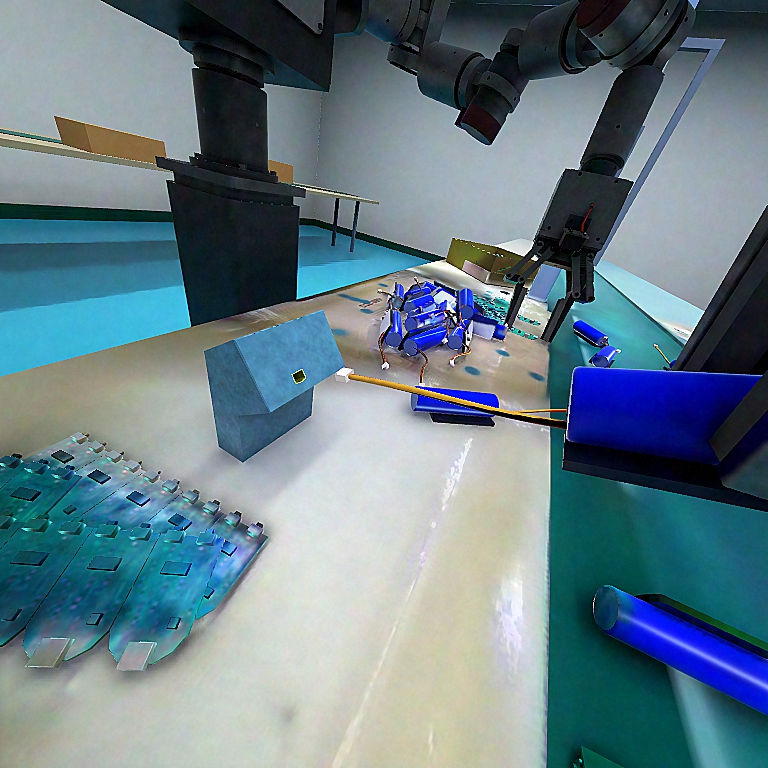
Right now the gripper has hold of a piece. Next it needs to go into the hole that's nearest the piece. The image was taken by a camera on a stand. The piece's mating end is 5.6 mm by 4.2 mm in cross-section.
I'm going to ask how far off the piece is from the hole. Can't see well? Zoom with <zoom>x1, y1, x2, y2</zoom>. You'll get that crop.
<zoom>230, 260, 450, 480</zoom>
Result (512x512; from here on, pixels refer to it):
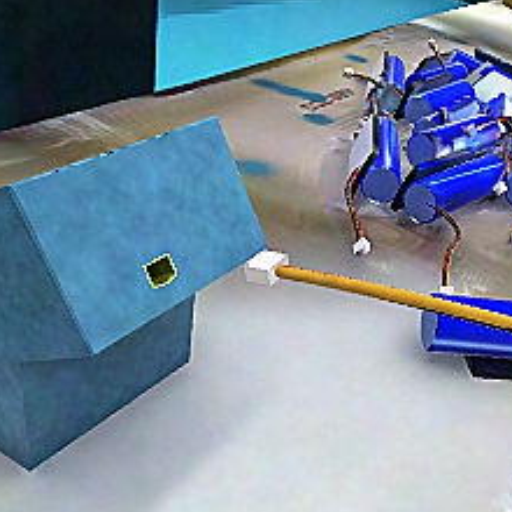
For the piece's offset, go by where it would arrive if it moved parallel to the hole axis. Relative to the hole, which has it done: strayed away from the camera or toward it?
toward
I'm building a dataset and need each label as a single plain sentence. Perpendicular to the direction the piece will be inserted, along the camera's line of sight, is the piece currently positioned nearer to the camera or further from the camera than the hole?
It is positioned nearer to the camera.
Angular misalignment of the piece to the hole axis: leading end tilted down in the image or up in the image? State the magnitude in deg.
Up, 12 degrees
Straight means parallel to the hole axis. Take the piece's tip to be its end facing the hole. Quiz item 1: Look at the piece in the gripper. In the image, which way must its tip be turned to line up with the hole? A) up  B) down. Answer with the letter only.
B
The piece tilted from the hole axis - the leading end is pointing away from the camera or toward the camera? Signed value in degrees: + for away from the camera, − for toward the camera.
-3
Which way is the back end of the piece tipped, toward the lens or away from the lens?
Away from the lens
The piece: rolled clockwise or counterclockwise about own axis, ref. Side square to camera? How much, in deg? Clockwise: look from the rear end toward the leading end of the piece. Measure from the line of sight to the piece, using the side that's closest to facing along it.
Counterclockwise, 31 degrees
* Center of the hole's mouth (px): [161, 271]
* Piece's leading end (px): [254, 266]
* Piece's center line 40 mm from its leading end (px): [476, 288]
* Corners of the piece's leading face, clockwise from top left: [242, 265], [262, 250], [267, 268], [247, 283]
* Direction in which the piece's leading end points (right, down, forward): [-0.85, -0.09, 0.52]
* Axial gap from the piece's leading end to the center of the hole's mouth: 34.4 mm
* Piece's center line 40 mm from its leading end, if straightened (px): [465, 229]
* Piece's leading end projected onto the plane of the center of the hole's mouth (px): [131, 288]
